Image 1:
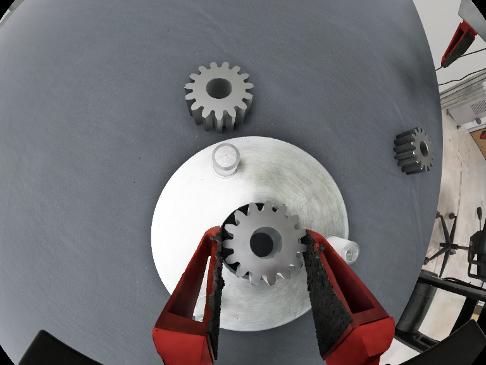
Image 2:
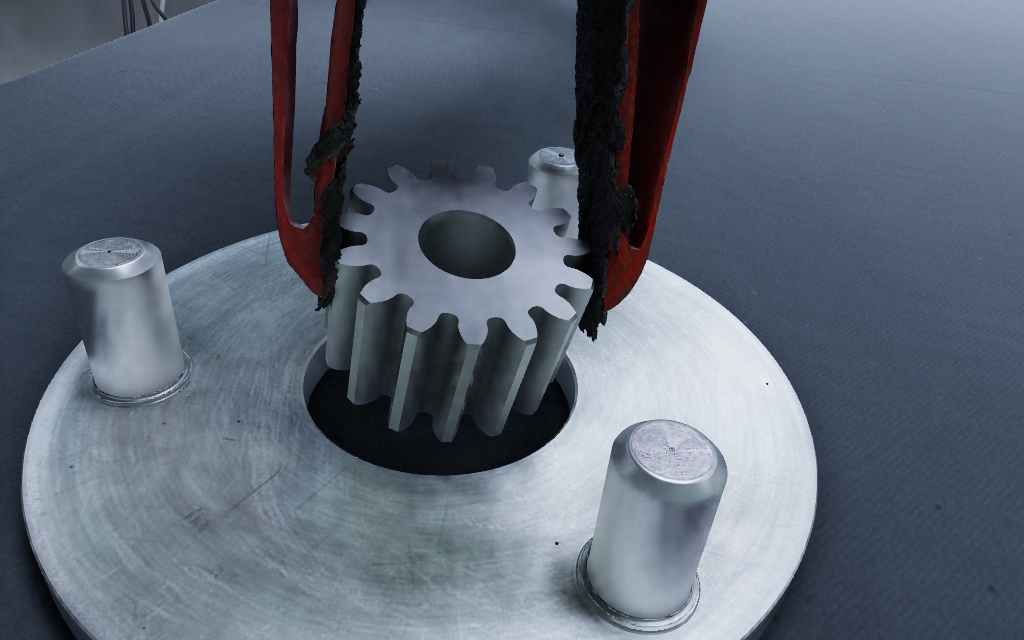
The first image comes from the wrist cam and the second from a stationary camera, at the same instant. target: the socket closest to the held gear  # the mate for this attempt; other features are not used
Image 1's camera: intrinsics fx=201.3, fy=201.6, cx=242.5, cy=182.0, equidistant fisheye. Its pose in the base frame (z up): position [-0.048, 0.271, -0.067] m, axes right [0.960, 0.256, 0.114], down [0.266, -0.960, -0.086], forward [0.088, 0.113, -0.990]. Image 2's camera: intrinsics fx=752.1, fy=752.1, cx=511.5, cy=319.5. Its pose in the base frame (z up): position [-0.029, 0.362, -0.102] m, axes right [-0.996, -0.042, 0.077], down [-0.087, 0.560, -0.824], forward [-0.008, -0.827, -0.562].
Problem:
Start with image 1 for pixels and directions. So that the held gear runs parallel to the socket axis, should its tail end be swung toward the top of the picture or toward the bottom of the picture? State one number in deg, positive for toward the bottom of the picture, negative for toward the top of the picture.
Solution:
+15
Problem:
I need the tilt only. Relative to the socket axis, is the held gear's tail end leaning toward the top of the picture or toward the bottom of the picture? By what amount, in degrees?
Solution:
up, 15 deg
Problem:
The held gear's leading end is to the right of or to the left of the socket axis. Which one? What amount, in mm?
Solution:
0.0 mm
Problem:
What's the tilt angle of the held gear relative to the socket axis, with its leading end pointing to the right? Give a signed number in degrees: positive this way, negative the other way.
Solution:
+5
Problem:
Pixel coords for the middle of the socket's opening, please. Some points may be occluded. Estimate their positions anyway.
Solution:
[258, 243]
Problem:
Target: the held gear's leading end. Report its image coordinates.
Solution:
[260, 244]
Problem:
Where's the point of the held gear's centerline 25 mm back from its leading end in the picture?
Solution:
[266, 242]
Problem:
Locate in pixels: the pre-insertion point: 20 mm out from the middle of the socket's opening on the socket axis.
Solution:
[265, 250]
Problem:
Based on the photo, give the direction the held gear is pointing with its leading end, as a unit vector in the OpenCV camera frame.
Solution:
[-0.02, 0.34, 0.94]
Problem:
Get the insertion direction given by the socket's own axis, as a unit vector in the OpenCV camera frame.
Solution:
[-0.11, 0.09, 0.99]
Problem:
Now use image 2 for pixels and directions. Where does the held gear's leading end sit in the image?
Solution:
[442, 343]
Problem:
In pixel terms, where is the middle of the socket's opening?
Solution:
[441, 374]
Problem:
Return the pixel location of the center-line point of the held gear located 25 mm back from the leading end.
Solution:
[467, 244]
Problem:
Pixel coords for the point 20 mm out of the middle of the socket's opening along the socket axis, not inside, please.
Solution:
[444, 284]
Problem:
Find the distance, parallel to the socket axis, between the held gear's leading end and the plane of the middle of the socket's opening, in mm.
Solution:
7.7 mm
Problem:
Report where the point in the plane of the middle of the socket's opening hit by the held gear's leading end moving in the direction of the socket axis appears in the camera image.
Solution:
[441, 376]
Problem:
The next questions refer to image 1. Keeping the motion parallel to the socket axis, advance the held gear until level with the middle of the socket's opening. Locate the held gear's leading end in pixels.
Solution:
[258, 242]
